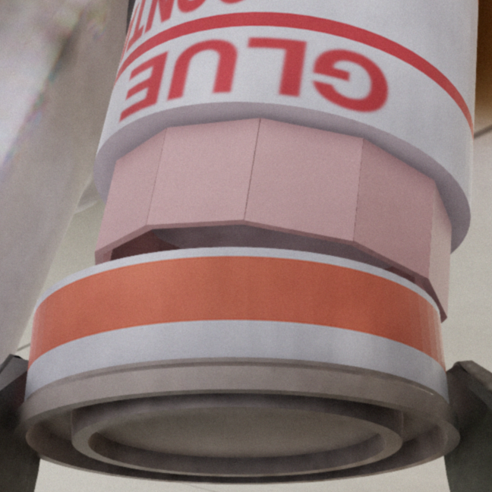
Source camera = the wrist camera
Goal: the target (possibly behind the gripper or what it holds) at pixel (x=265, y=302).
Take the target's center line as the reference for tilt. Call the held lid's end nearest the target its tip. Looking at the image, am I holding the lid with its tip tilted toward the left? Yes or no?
Yes

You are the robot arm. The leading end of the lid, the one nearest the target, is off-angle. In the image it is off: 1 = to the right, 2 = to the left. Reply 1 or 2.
2

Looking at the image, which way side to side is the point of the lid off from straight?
Left

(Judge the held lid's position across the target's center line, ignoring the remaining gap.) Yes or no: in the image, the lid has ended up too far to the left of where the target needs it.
Yes

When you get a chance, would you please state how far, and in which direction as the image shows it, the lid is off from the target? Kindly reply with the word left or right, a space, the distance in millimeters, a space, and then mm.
left 4.0 mm

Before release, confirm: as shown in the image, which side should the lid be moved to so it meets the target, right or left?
Right
